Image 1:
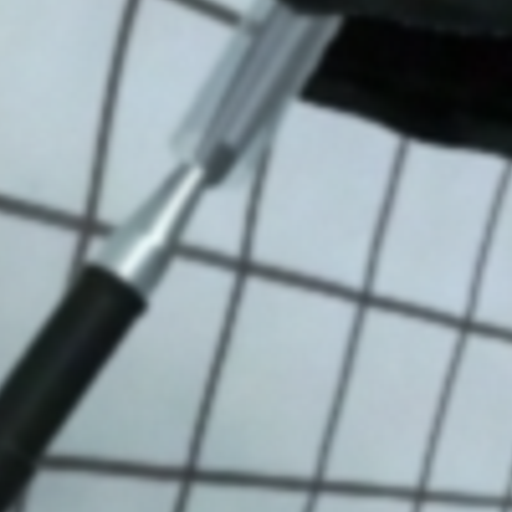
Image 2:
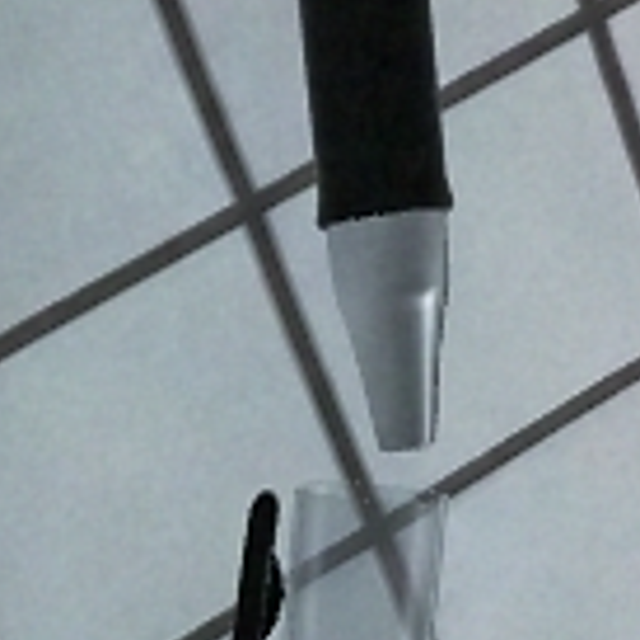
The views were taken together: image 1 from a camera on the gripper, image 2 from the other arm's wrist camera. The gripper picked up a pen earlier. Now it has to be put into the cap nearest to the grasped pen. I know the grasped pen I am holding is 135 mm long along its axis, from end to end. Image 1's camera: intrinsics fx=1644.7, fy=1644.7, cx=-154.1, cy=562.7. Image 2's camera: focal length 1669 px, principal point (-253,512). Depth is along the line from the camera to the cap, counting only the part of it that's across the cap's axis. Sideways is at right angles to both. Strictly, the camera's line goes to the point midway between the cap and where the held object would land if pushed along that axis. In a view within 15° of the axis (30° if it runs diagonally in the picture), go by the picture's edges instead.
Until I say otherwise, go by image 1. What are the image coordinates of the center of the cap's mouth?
(209,159)
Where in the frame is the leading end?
(196,169)
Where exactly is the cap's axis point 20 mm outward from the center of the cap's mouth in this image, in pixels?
(122,306)
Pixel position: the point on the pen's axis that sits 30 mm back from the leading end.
(38,396)
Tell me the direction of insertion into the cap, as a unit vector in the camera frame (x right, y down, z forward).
[0.51, -0.84, 0.19]
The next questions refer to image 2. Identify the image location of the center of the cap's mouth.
(370,491)
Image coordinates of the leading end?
(407,450)
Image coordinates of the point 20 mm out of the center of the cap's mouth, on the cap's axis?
(398,185)
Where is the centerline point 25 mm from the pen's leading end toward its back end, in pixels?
(370,74)
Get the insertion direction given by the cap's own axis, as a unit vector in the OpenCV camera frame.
[-0.04, 0.99, 0.15]
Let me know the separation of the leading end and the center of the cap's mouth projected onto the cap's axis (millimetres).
3 mm
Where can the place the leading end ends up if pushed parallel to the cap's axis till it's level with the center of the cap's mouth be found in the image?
(403,493)
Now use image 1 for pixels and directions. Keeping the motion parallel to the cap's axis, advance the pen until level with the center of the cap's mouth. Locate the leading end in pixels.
(208,148)
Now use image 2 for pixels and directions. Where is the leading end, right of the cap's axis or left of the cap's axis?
right
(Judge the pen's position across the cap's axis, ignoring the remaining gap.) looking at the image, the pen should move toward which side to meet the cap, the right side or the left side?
the left side
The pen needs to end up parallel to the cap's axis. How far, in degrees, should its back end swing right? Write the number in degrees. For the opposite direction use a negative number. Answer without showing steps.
10
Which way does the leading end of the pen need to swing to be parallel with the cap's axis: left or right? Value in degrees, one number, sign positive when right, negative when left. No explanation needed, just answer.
-10
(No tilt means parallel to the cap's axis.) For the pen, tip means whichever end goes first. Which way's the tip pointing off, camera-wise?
Toward the camera.
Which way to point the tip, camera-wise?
Away from the camera.
